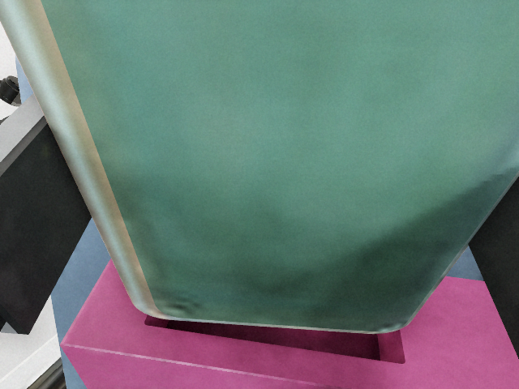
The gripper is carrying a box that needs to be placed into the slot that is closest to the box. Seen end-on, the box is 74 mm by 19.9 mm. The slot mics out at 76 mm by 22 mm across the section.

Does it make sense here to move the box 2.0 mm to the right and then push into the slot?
No. Tilt the box's back end 6° away from the viewer, pivoting on its leading end. Twist it 5° clockwise, as seen from its back end. Then make that move, and guide it straight in.
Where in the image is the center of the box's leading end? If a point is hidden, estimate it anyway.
(269, 295)
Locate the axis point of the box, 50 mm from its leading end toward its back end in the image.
(282, 172)
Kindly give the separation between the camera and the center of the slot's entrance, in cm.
11.7 cm
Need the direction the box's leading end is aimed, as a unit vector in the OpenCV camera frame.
[-0.03, 0.69, 0.72]
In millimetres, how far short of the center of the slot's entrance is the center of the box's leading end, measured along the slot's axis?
6.9 mm
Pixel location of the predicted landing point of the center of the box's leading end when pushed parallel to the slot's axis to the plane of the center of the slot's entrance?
(268, 308)
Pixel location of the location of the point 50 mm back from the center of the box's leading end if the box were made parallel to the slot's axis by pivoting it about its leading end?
(283, 156)
